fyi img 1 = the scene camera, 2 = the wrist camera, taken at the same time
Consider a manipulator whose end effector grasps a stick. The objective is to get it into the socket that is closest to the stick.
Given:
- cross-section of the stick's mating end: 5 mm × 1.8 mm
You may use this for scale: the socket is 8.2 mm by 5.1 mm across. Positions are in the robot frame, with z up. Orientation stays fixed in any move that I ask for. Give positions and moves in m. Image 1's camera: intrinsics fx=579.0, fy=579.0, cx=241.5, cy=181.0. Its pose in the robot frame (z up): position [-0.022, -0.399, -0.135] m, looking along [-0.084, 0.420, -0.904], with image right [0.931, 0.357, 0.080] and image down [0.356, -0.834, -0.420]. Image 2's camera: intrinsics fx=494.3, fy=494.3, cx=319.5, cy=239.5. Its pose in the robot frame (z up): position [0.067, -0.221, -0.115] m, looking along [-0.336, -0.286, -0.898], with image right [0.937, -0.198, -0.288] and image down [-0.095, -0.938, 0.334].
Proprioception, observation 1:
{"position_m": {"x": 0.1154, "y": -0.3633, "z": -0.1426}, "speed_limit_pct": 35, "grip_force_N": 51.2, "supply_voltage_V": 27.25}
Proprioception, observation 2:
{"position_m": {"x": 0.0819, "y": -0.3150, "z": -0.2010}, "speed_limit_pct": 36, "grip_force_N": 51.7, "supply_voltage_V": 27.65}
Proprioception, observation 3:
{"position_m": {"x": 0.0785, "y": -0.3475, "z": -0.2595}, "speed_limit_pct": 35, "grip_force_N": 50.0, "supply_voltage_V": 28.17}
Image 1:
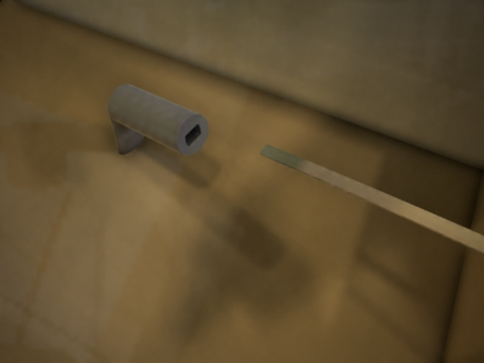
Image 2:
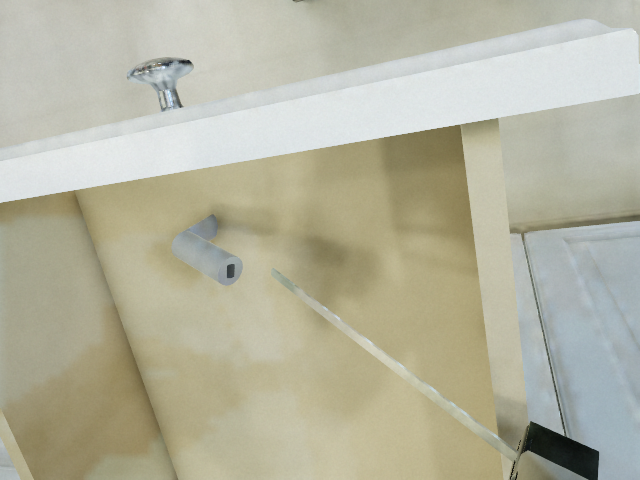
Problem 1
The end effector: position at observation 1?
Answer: {"x": 0.1154, "y": -0.3633, "z": -0.1426}
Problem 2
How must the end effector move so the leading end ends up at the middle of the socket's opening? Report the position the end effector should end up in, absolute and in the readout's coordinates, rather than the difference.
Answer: {"x": 0.0515, "y": -0.3483, "z": -0.2670}
